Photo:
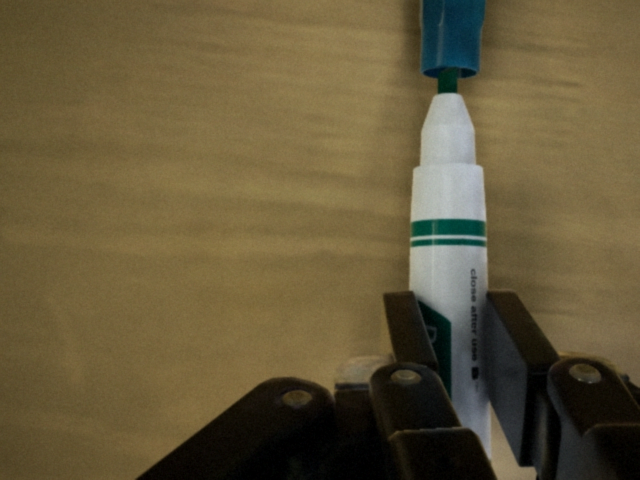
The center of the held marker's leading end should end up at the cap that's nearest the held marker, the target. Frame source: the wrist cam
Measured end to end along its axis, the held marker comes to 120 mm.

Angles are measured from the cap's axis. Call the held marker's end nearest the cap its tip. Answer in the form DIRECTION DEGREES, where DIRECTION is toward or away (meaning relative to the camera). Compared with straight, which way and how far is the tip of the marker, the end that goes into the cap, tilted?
away 5
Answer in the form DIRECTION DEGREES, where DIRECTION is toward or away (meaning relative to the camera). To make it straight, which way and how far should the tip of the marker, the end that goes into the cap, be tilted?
toward 5
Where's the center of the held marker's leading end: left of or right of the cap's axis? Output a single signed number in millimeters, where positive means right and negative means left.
-0.2
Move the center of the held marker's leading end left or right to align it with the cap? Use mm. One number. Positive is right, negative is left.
+0.2
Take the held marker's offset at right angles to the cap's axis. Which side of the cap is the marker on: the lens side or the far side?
the lens side
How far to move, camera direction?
9.9 mm away from the camera.
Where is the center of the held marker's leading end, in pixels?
(449,65)
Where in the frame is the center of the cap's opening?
(449,73)
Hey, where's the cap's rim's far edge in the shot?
(449,78)
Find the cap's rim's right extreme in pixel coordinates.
(476,73)
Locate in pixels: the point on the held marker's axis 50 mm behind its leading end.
(449,280)
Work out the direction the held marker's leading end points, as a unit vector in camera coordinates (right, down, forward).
[0.01, -1.00, 0.09]
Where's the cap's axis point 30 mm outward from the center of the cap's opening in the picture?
(445,195)
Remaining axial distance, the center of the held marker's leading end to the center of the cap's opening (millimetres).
0.5 mm
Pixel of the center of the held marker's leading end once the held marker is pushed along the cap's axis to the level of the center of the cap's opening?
(449,63)
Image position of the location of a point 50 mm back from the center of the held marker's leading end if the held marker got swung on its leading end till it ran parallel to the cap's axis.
(441,280)
